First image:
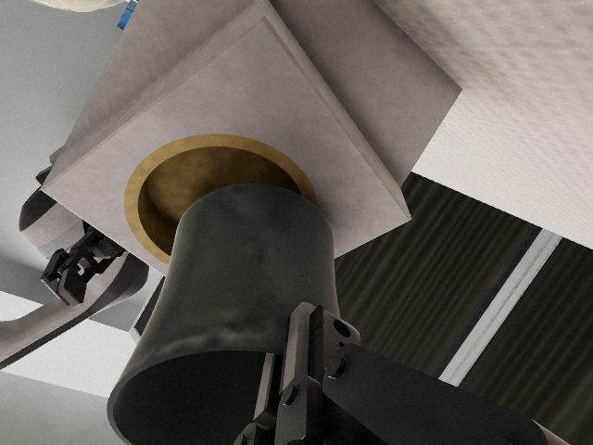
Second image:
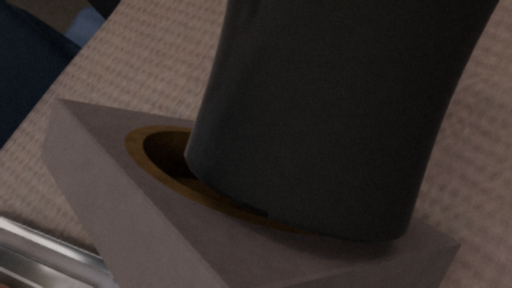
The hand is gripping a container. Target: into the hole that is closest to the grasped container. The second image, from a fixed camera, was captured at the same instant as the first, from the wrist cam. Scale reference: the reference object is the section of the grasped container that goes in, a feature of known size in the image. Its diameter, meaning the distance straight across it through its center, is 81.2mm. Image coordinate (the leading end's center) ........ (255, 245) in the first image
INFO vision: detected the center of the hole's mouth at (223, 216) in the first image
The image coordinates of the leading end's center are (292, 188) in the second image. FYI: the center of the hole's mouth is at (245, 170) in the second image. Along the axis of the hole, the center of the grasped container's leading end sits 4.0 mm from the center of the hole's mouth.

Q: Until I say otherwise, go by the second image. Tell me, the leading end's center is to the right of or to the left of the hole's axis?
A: Right

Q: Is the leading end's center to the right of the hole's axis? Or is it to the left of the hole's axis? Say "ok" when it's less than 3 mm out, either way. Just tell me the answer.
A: Right

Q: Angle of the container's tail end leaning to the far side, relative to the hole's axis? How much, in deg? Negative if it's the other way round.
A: 2.1

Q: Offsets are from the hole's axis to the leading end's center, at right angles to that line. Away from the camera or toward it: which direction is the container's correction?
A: Away from the camera.

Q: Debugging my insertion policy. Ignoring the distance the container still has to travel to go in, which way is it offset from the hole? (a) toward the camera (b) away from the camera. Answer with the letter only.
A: a

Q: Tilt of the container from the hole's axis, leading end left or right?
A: Right

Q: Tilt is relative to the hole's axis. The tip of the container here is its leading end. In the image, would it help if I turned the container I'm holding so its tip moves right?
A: No

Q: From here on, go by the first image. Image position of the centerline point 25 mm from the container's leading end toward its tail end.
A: (253, 280)

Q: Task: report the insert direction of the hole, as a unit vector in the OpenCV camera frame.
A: [-0.06, -0.67, 0.74]

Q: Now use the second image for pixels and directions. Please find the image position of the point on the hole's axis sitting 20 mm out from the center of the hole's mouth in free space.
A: (262, 123)

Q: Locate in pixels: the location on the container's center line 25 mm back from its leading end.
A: (315, 122)

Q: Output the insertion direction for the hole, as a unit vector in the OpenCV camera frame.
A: [-0.34, 0.92, 0.22]

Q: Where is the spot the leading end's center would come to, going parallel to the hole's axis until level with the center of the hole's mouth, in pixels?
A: (288, 198)

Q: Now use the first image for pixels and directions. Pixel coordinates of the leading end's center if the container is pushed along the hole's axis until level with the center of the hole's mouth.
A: (255, 239)

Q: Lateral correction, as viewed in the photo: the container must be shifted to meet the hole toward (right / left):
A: Left
